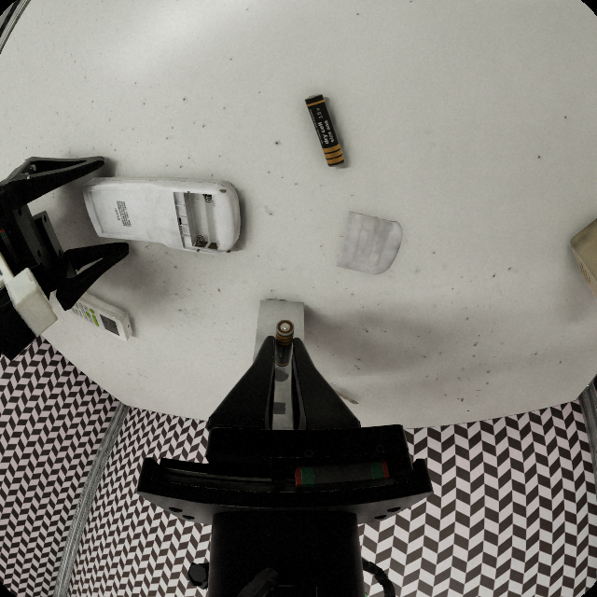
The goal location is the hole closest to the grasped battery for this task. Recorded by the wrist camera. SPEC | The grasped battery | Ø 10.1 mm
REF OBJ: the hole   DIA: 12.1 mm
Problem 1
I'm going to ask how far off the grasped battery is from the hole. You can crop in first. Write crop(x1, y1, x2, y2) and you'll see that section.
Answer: crop(220, 300, 320, 400)
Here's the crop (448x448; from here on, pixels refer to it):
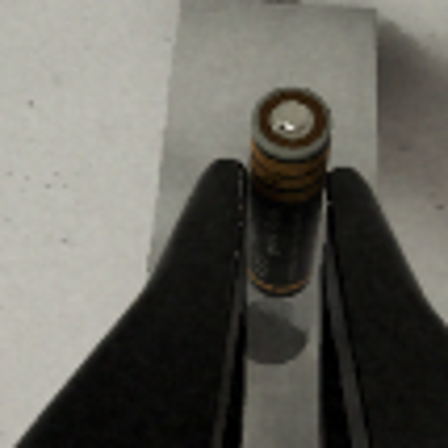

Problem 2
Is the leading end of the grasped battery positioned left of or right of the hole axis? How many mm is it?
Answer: Right, 0.9 mm

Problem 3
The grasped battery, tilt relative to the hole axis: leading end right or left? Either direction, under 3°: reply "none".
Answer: none

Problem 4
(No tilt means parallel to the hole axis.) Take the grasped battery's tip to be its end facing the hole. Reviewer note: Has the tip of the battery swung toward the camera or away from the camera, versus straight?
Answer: The tip has swung 5° away from the camera.

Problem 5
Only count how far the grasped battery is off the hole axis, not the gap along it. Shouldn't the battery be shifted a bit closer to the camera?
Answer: Yes
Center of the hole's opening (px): [270, 331]
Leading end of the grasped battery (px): [279, 271]
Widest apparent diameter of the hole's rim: 77 px
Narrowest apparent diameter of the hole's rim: 67 px
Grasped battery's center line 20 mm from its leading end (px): [284, 208]
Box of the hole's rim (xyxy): [232, 298, 309, 365]
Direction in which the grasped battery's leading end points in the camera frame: [-0.09, 0.62, 0.78]
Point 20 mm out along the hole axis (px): [273, 266]
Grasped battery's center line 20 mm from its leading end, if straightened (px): [283, 197]
